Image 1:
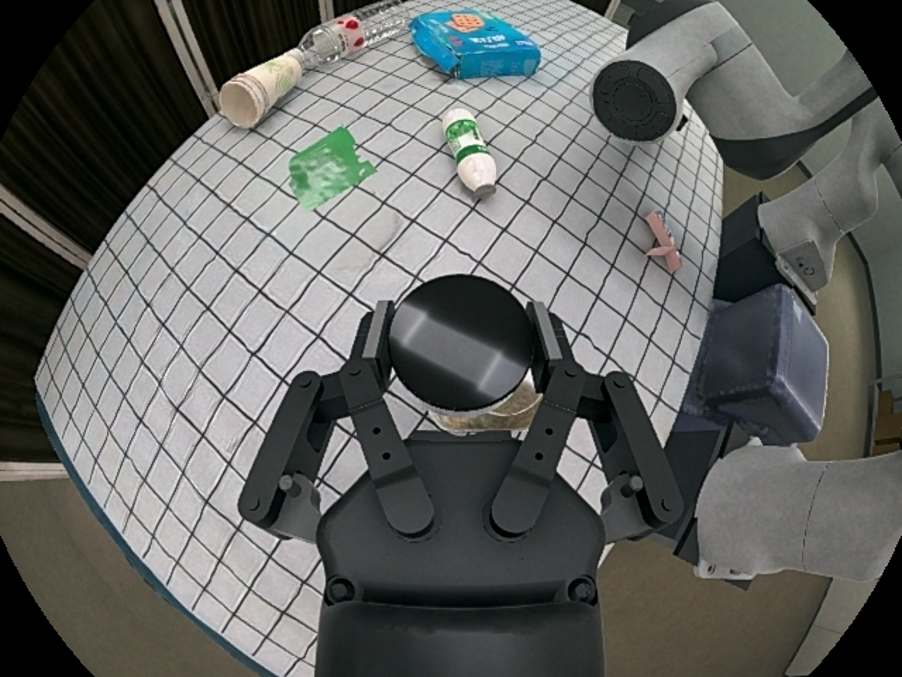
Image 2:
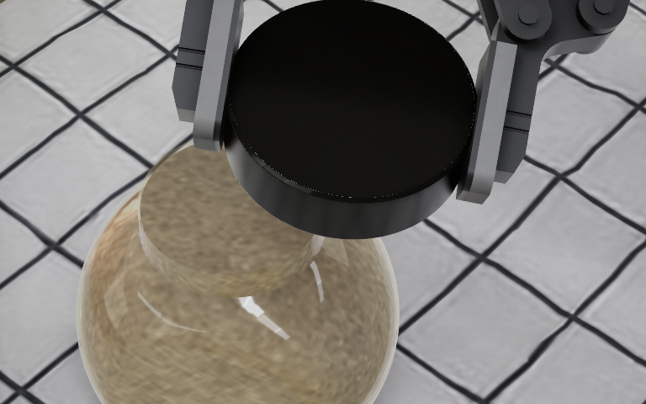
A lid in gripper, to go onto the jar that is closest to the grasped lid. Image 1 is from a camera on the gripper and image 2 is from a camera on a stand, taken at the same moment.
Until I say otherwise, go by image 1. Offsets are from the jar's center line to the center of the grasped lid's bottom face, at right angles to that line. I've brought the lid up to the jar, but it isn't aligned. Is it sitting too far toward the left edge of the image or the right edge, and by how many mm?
The left edge, 31.7 mm

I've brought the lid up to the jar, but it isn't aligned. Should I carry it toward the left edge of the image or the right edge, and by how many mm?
The right edge, 31.7 mm

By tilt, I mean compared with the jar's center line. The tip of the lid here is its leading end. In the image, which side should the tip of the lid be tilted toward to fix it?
Left

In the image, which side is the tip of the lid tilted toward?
Right

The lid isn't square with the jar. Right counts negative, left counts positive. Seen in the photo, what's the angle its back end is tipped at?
6°

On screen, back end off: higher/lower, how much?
Higher, 8°

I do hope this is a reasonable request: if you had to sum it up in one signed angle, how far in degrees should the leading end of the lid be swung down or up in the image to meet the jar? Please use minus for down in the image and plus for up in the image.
+8°

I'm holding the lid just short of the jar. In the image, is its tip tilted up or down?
Down

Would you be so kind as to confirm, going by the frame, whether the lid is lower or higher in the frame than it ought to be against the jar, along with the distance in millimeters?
Higher, 3.5 mm
